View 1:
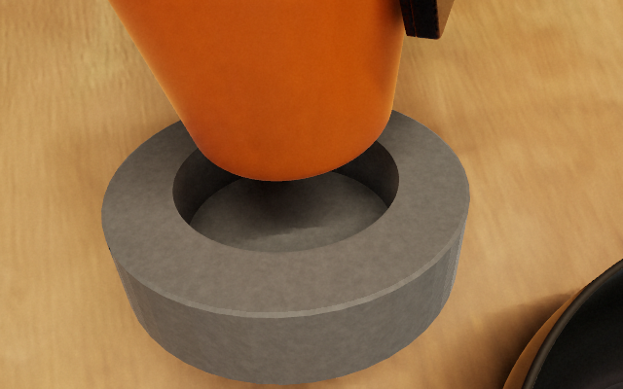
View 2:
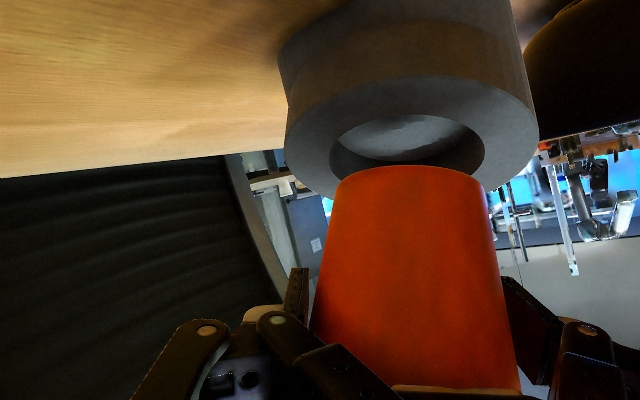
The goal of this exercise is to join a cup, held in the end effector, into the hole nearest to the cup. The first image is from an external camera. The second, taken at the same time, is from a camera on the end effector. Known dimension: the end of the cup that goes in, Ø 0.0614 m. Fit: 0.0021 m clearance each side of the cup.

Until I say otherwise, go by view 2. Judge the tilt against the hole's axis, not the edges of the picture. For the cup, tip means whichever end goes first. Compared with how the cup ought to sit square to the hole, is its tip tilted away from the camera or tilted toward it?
Toward it
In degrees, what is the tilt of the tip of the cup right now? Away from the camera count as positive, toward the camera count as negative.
-11°
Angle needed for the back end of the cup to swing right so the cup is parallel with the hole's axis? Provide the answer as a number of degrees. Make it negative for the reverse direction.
+3
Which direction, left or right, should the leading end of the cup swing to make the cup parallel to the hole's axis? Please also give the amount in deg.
left, 3°
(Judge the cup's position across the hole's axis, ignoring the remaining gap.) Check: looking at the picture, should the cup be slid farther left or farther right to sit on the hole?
Farther left
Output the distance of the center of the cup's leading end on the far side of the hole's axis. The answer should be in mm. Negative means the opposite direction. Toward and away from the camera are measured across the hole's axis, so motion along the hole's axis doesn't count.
-7.6
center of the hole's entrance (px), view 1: [286, 174]
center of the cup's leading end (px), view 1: [292, 115]
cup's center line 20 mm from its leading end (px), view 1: [280, 55]
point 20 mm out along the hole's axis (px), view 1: [281, 113]
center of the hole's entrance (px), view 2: [403, 162]
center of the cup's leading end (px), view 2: [407, 185]
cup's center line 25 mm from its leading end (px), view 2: [406, 247]
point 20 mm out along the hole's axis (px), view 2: [405, 203]
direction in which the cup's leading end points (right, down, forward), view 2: [0.07, -0.97, 0.24]
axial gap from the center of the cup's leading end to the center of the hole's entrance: 15.4 mm
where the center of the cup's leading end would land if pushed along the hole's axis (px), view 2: [405, 152]
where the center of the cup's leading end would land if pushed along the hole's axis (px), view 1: [295, 159]
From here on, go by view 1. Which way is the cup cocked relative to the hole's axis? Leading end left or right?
right
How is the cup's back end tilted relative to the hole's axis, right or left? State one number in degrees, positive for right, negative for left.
-6
